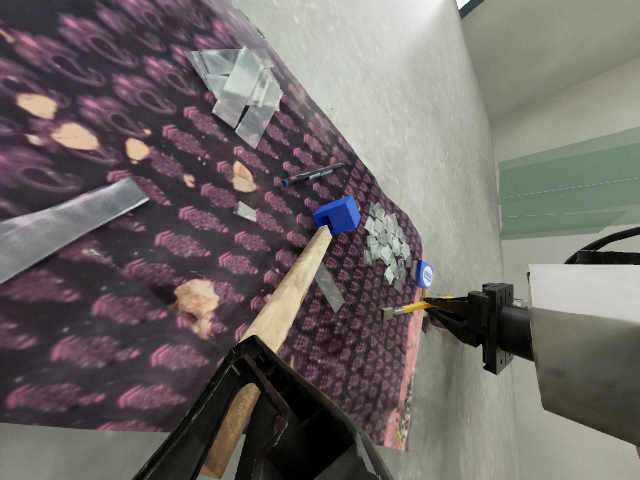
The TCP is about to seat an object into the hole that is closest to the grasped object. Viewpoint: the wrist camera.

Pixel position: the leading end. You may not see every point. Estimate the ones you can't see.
(325, 232)
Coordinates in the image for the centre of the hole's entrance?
(325, 224)
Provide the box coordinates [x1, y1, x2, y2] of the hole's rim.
[317, 215, 334, 233]
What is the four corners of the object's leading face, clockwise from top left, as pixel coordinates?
(319, 227), (327, 224), (332, 237), (324, 239)
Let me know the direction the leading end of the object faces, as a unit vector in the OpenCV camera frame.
[0.23, -0.39, 0.89]
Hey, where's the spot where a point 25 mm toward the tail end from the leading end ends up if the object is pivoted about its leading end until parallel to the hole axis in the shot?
(319, 240)
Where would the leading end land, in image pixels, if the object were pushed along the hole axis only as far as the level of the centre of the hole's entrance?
(329, 226)
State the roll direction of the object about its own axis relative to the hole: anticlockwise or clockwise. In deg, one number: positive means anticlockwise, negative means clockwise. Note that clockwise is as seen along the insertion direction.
-1.8
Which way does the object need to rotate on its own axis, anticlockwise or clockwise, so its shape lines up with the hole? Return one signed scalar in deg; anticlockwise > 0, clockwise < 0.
+1.8
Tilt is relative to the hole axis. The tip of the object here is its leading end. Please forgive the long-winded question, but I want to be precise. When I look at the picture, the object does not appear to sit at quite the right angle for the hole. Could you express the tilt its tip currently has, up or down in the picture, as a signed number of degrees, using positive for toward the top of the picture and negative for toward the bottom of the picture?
-5.0°
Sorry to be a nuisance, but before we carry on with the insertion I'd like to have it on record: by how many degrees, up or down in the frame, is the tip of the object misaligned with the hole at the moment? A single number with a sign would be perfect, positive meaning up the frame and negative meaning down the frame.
-5.0°
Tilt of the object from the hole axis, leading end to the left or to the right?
left
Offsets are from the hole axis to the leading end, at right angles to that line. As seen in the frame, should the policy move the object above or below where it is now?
Above
